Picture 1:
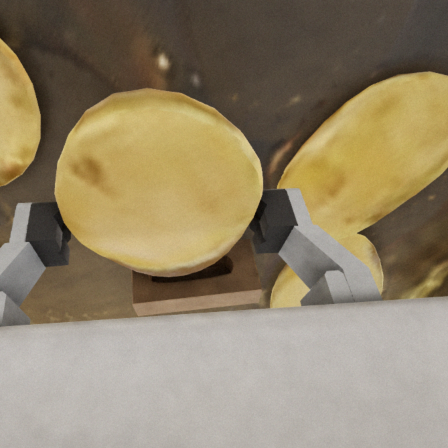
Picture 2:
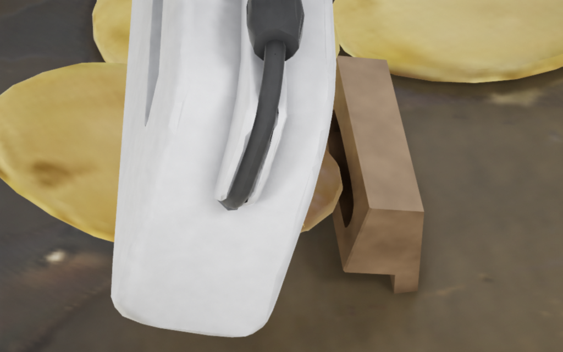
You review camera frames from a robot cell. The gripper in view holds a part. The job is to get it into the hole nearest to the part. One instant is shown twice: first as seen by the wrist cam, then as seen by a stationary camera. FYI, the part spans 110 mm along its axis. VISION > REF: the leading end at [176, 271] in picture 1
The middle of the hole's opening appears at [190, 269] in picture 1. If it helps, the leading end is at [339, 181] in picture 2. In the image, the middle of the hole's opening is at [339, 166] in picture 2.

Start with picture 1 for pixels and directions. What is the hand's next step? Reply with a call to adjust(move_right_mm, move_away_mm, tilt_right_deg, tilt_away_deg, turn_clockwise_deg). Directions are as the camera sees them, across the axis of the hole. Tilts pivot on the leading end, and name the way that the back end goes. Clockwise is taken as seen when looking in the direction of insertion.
adjust(7.1, 0.5, 0, 6, 0)
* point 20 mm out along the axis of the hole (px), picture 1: [187, 249]
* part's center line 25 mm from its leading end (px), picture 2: [262, 169]
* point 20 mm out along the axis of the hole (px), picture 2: [276, 161]
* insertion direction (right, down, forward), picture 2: [0.96, 0.06, 0.26]
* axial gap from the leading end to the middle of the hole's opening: 1 mm
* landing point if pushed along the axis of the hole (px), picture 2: [344, 181]
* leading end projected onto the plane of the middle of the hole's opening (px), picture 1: [176, 272]
